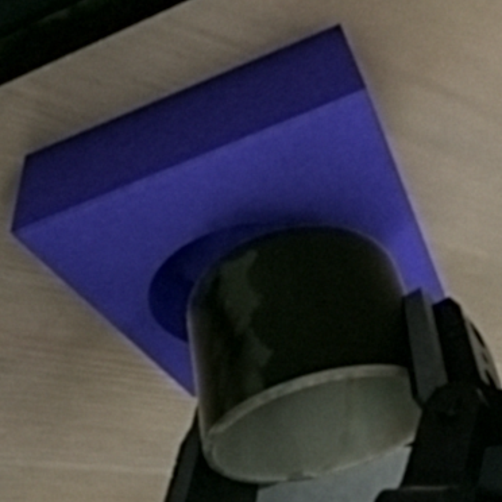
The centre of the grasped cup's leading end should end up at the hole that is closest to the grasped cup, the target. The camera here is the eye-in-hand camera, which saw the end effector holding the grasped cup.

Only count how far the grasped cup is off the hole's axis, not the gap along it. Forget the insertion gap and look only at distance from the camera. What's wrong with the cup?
Too close to the camera.
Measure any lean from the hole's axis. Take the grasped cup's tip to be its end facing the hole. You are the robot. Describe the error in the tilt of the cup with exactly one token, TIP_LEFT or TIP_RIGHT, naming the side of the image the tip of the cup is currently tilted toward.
TIP_LEFT
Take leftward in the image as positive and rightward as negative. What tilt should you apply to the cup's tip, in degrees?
-2°
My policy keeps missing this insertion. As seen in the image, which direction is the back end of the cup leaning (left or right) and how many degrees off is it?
Right, 2 degrees
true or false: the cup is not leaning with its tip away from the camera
true
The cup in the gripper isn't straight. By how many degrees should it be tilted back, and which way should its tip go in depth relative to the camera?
3°, tip away from the camera
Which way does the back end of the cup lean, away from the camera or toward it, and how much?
Away from the camera, 3 degrees.
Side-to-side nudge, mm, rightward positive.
-11.3 mm
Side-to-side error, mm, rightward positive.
11.3 mm
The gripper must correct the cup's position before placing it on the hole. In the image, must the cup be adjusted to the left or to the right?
To the left
